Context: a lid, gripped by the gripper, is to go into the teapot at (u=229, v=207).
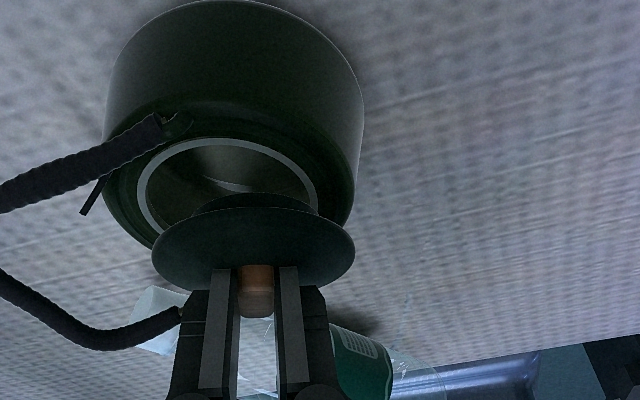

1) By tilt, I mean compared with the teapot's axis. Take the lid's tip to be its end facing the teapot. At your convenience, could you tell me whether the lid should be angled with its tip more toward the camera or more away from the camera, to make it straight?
Away
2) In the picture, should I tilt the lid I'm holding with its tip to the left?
No
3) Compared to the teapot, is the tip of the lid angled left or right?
Left.
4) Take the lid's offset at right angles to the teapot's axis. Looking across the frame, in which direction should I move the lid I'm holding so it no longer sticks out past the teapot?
To the left.
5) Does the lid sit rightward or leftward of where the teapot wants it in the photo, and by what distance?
Rightward, 9 mm
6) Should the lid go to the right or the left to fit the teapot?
It should go to the left.
